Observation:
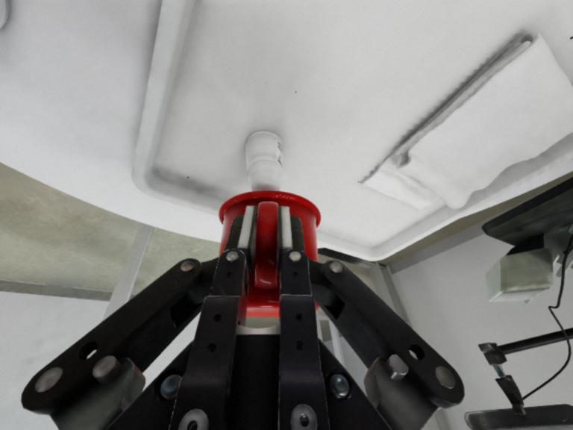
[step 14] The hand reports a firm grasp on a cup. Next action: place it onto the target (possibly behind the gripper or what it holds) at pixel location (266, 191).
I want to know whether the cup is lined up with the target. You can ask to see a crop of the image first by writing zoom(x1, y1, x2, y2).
zoom(190, 130, 370, 310)
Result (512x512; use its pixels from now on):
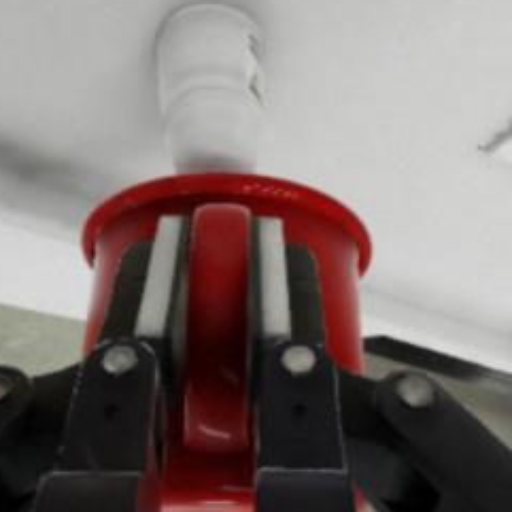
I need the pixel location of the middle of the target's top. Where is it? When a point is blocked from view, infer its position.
(215, 175)
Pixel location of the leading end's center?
(228, 249)
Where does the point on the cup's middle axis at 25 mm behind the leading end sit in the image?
(225, 321)
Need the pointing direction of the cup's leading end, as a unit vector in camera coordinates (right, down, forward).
[0.00, -0.87, 0.49]
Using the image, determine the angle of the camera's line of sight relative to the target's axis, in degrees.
45
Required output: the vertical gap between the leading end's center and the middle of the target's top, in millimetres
26.3
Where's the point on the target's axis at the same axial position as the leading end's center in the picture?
(217, 235)
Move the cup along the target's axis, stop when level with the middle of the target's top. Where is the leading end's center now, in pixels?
(225, 190)
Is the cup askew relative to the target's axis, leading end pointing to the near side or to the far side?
near side
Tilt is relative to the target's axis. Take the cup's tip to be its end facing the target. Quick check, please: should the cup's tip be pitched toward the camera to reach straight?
No
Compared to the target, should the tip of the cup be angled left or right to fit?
Left.
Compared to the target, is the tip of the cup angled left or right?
Right.
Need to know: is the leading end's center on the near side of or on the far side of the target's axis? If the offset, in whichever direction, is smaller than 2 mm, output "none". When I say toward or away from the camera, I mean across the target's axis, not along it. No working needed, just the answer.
far side
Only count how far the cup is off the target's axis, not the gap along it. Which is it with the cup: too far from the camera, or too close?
Too far from the camera, 7.3 mm.
